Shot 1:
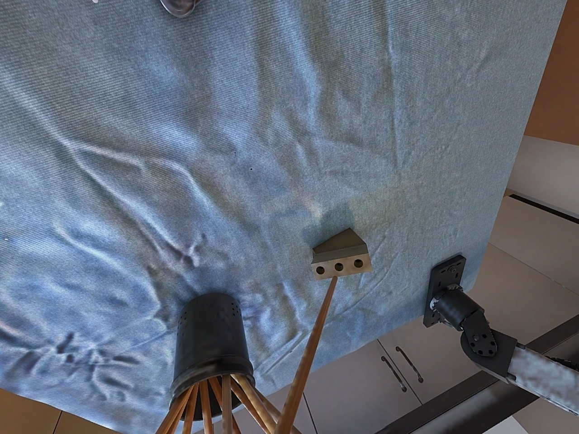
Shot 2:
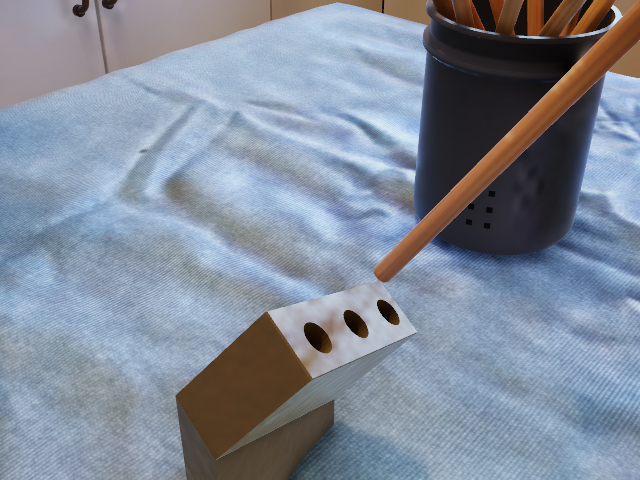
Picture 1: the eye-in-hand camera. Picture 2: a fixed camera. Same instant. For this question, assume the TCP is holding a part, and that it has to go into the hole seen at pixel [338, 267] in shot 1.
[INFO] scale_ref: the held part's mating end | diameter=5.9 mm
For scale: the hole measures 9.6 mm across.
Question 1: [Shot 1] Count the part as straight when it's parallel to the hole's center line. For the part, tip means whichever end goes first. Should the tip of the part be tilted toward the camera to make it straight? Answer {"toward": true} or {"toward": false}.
{"toward": false}

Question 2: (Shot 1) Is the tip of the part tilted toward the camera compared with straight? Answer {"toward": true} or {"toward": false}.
{"toward": true}

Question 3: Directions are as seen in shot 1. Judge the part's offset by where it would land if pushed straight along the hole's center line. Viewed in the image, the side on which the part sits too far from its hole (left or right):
Left

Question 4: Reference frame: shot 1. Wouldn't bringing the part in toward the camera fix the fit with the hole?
Yes

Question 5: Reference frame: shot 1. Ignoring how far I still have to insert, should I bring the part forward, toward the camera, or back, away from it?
I should bring it forward.

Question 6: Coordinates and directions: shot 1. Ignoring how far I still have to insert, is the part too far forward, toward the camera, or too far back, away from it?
It's too far back.

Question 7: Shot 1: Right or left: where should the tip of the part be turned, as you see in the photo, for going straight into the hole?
left

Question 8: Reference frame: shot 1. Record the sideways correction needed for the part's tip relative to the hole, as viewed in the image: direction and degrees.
Left, 5°
